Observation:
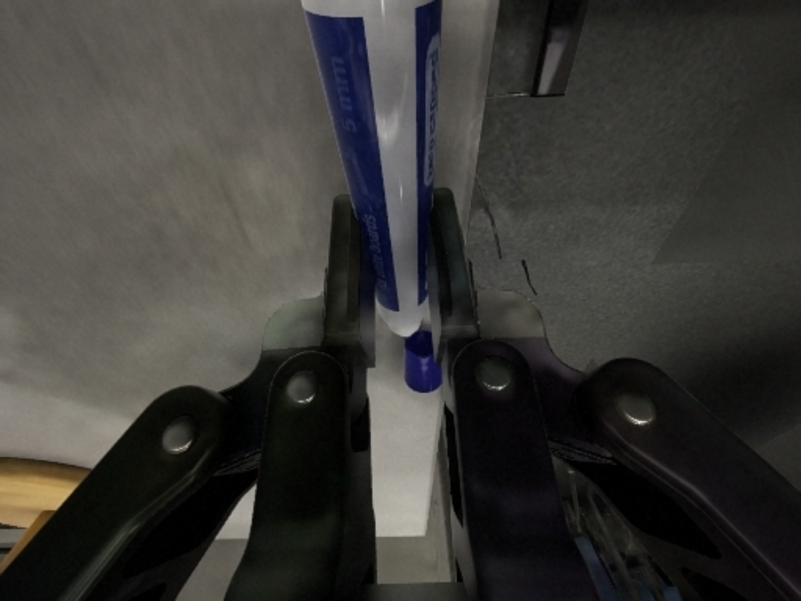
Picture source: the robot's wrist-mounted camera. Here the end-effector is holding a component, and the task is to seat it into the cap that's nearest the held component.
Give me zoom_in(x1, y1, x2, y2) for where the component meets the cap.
zoom_in(340, 250, 500, 410)
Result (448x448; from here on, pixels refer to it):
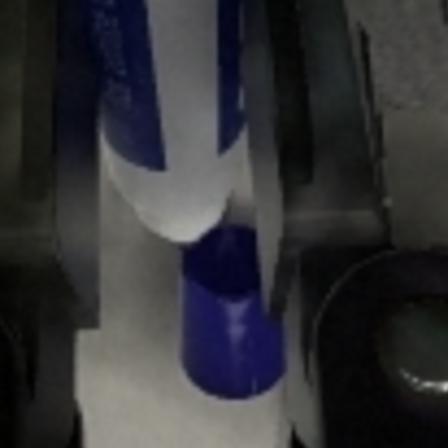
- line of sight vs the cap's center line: 42 degrees
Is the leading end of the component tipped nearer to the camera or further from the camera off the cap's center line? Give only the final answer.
further
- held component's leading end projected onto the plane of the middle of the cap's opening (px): (188, 263)
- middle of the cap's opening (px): (231, 259)
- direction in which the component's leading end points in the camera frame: [0.06, 0.54, 0.84]
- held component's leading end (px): (186, 242)
